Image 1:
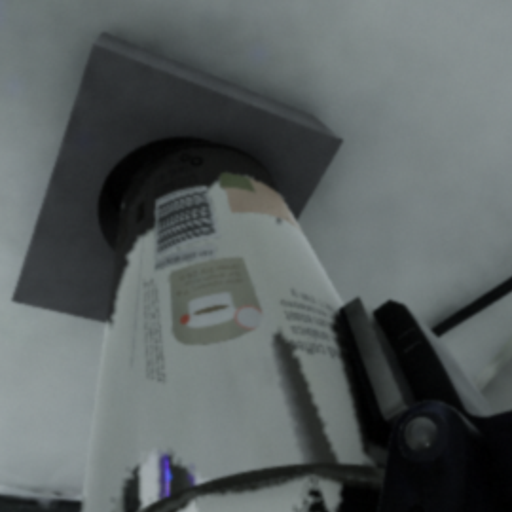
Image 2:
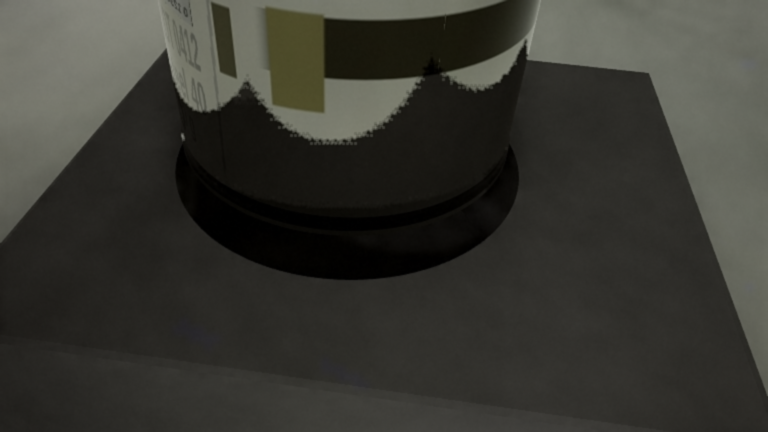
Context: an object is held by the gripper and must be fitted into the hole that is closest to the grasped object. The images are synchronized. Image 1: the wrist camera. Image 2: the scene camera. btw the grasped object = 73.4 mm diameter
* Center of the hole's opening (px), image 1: [180, 212]
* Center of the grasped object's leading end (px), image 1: [201, 216]
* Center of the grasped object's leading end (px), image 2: [348, 124]
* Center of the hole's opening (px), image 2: [350, 155]
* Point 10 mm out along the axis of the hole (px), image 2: [350, 116]
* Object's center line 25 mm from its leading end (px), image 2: [350, 22]
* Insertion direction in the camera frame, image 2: [-0.05, 0.74, 0.67]
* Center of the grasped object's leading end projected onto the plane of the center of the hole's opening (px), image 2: [348, 130]
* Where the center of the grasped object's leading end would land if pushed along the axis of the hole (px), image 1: [200, 214]
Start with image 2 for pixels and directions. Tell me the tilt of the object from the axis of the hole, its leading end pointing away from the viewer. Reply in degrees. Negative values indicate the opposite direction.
+1
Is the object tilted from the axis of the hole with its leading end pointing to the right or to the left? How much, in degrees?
0 degrees
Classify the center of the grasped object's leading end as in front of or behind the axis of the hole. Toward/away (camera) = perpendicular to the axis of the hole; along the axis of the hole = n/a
Behind
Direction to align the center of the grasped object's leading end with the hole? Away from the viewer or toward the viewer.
Toward
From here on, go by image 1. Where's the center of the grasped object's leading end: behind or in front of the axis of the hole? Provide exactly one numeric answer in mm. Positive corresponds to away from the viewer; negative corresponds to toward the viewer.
+3
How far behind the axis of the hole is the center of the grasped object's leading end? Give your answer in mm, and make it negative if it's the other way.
+3
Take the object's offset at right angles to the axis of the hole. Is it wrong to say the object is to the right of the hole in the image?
No
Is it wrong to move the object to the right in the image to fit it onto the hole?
Yes
